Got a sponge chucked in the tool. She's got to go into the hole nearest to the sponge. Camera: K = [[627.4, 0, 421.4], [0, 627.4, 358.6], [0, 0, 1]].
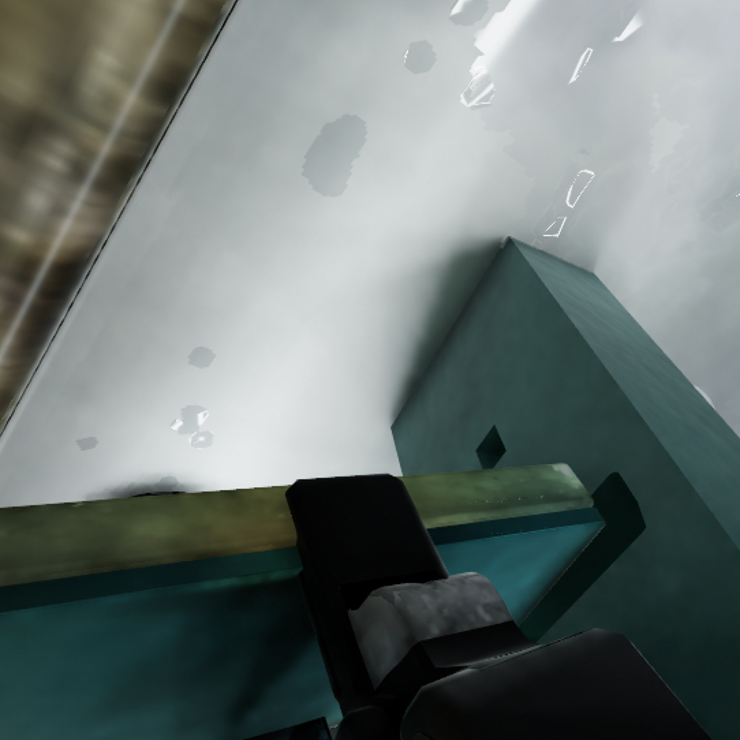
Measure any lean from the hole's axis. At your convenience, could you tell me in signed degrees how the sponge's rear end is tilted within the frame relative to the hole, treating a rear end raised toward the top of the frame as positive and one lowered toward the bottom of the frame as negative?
-15°

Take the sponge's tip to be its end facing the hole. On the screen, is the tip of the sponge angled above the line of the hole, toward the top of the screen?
Yes

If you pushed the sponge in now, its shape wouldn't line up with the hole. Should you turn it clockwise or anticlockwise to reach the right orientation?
Turn it anticlockwise.

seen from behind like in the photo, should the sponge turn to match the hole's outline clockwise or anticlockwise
anticlockwise

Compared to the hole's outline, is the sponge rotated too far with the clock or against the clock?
with

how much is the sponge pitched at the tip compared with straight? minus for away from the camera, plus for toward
-3°

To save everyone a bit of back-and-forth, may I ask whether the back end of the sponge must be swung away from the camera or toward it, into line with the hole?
Away

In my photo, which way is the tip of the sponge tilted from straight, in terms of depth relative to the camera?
Away from the camera

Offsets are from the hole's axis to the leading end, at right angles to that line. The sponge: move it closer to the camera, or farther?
Farther

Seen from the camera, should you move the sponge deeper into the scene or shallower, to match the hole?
Deeper
